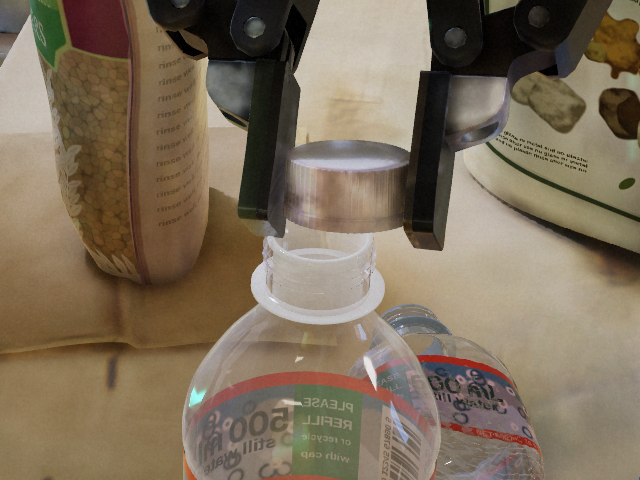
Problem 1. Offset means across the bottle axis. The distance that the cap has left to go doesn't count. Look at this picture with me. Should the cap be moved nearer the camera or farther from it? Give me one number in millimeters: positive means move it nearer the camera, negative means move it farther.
-2 mm
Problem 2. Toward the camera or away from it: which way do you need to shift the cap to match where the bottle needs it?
Away
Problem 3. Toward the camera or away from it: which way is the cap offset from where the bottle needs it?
Toward
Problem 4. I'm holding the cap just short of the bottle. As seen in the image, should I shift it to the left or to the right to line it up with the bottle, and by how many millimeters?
To the left, 6 mm
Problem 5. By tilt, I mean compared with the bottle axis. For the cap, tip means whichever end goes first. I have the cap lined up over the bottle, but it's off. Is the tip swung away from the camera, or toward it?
Toward the camera.
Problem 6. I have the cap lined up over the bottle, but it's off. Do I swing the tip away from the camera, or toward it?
Away from the camera.
